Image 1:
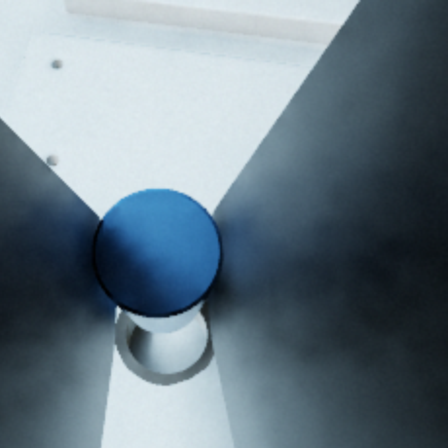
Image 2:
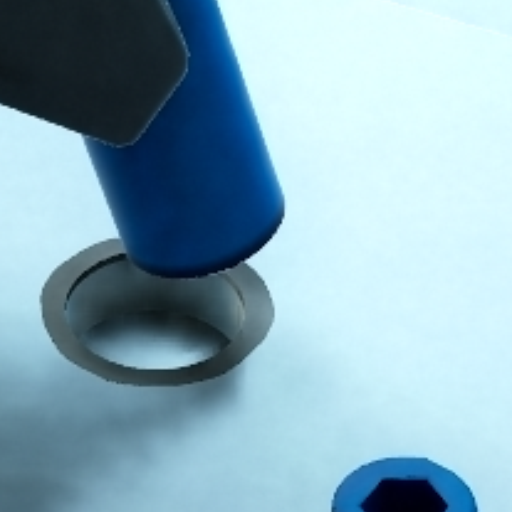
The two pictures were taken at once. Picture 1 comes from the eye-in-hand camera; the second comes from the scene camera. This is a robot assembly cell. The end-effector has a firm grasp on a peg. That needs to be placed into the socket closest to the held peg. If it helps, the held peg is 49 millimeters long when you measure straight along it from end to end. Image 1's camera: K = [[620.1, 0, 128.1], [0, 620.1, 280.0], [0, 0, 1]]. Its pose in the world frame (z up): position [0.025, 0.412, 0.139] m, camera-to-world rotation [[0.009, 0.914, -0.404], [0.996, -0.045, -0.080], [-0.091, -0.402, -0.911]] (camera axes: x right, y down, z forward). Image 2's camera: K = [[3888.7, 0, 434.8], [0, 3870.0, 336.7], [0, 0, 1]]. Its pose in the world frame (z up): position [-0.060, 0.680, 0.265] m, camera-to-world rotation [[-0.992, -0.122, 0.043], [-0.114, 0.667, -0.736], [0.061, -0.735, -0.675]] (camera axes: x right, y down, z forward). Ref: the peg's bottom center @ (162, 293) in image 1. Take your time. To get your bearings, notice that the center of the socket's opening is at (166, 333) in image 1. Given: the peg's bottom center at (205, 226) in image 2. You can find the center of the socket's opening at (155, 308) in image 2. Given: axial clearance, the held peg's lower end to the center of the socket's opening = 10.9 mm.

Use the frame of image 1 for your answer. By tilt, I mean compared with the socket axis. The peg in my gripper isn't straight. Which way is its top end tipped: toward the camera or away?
Toward the camera.
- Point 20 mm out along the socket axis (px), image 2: (157, 148)
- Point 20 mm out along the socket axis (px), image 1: (162, 297)
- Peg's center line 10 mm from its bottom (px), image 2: (176, 145)
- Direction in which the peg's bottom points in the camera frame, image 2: [0.23, 0.73, 0.65]
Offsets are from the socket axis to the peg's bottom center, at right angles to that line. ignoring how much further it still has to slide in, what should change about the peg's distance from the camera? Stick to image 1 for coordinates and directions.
make it closer
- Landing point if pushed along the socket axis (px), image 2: (203, 312)
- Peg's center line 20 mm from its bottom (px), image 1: (160, 281)
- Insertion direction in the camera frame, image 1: [0.09, 0.40, 0.91]
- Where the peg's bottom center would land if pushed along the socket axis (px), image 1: (164, 313)
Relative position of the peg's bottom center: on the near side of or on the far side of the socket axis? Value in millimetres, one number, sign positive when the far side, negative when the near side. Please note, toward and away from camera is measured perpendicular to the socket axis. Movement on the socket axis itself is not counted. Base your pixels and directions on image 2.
-0.4
